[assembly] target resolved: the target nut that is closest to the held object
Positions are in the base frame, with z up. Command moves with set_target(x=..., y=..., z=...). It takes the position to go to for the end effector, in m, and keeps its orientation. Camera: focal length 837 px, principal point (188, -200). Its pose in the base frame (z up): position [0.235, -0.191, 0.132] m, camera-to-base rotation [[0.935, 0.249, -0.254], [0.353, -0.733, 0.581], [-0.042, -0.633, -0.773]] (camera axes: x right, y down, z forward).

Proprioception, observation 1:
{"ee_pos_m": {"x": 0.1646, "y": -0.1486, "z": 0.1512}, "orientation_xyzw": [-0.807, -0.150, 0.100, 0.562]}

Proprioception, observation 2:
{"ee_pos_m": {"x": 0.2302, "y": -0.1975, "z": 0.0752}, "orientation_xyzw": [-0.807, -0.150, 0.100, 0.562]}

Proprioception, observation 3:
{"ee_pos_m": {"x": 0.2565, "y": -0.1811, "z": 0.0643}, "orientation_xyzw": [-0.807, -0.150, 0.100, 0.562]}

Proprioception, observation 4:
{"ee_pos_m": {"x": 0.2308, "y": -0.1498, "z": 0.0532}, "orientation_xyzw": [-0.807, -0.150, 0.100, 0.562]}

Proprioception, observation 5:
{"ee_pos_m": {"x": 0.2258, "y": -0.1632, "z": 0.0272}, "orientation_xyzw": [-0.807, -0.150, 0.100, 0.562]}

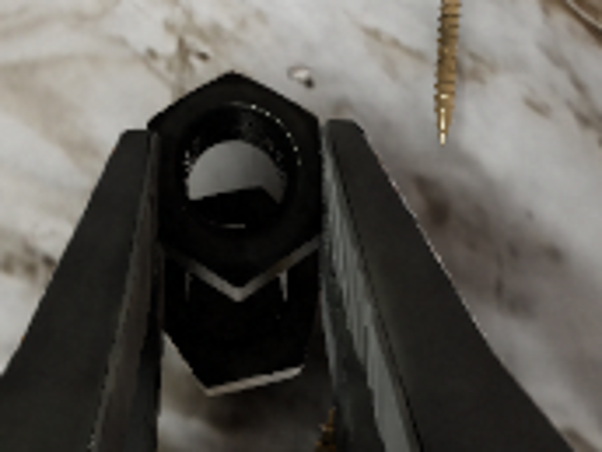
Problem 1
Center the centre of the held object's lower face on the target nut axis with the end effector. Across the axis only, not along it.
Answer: set_target(x=0.2286, y=-0.1716, z=0.0272)
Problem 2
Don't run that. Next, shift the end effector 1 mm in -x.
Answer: set_target(x=0.2248, y=-0.1632, z=0.0272)
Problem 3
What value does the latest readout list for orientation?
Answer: [-0.807, -0.150, 0.100, 0.562]
